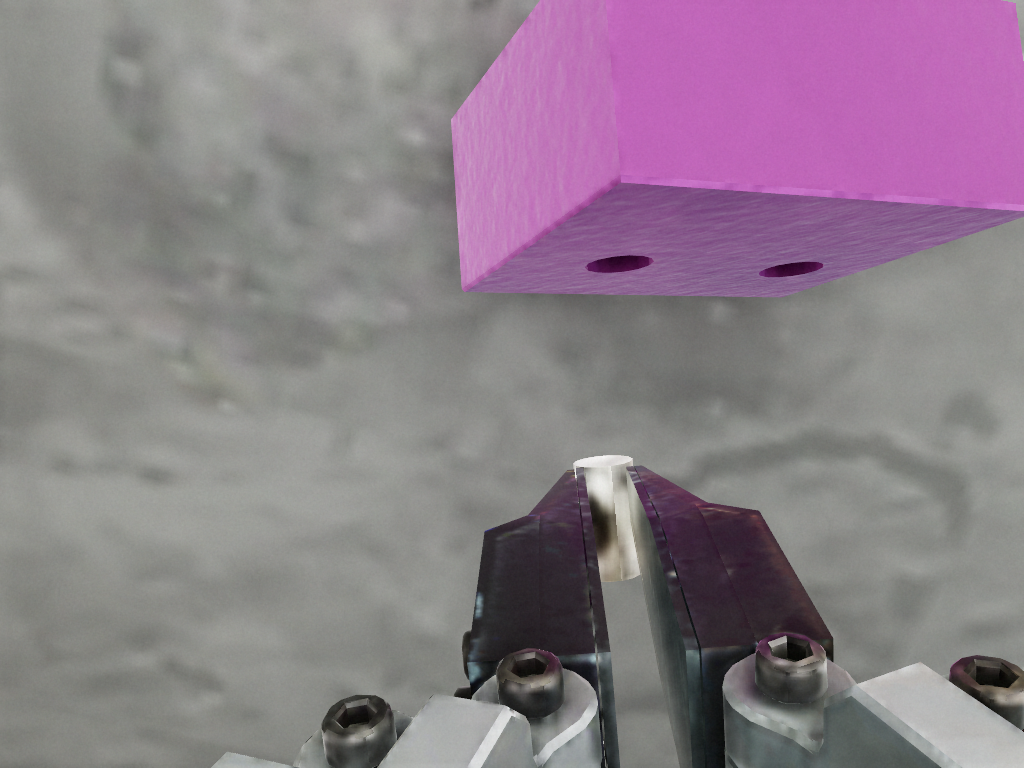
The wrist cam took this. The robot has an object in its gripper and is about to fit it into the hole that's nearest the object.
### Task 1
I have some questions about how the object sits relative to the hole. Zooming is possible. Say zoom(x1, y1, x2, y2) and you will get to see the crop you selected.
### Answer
zoom(320, 60, 870, 610)
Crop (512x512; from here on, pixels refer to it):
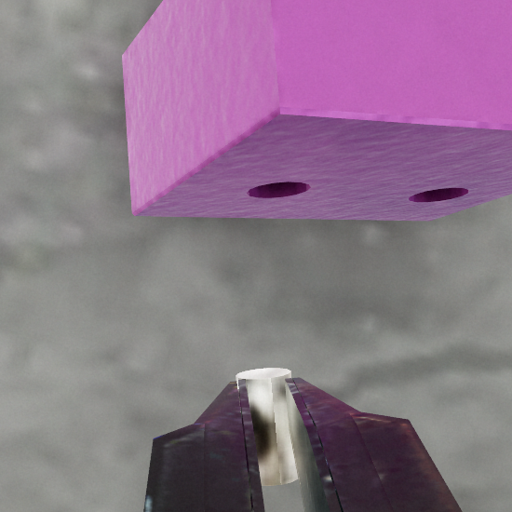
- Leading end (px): (263, 373)
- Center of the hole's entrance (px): (278, 190)
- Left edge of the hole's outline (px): (246, 193)
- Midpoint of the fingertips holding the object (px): (264, 392)
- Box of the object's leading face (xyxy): [235, 368, 290, 379]
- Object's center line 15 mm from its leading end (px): (271, 461)
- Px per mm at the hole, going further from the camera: 1.5
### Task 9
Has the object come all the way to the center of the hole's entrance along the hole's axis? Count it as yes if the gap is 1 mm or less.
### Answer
No
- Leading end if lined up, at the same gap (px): (293, 370)
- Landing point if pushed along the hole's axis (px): (249, 201)
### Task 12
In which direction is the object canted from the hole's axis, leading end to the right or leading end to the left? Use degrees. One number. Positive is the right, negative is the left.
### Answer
-1
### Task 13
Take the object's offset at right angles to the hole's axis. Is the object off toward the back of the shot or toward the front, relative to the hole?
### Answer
Toward the back
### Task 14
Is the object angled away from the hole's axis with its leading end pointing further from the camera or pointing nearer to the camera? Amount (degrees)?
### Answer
Nearer, 11°
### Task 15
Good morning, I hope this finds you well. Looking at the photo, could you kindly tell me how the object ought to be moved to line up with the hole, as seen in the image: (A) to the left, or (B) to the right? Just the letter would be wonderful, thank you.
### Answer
B
